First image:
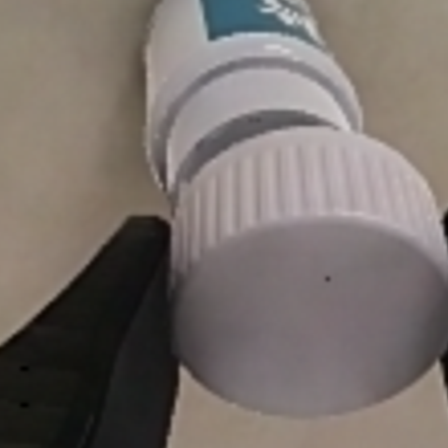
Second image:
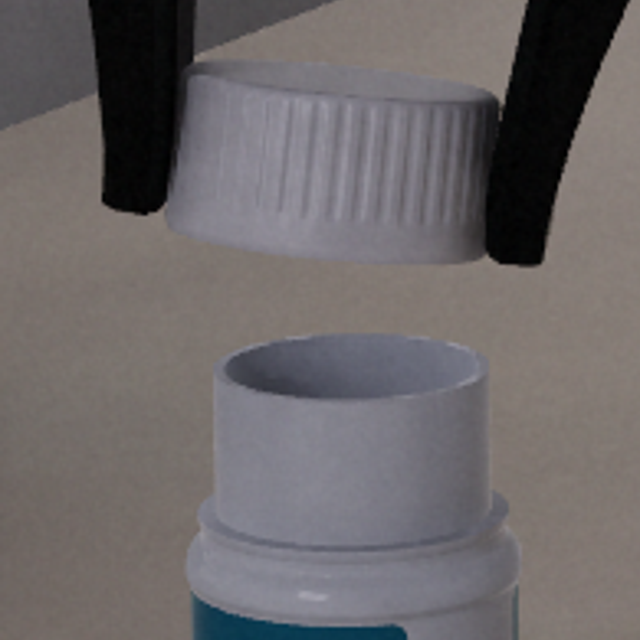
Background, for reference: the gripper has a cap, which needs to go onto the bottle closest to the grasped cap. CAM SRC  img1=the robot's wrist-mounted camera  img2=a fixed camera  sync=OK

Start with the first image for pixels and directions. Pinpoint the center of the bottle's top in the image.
(273, 202)
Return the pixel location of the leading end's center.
(305, 236)
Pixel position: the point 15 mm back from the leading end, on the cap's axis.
(313, 312)
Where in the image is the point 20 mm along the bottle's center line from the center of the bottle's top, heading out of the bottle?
(293, 276)
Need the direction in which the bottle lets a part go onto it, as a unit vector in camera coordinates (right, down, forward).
[-0.15, -0.29, 0.94]
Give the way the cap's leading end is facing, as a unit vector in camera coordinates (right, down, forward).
[-0.05, -0.41, 0.91]
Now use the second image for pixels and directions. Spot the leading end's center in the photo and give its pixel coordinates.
(326, 240)
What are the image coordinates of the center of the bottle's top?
(351, 366)
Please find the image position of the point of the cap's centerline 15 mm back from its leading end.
(339, 107)
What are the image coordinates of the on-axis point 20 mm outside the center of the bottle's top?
(349, 193)
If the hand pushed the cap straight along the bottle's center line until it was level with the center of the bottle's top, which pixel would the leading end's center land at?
(328, 373)
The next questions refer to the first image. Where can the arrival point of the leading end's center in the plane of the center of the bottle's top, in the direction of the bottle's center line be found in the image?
(288, 183)
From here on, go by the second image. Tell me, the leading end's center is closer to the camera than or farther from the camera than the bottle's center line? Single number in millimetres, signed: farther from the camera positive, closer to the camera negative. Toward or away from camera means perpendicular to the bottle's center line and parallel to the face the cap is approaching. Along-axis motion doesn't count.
-2.9
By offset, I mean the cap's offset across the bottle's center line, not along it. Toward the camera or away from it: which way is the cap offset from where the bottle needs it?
Toward
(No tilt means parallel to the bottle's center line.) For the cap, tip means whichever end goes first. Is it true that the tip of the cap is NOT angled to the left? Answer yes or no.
no
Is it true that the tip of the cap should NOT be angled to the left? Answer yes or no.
yes
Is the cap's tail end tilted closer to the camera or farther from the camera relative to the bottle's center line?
Farther
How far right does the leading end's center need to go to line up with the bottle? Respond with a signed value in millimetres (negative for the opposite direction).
2.6
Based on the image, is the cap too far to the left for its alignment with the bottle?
Yes
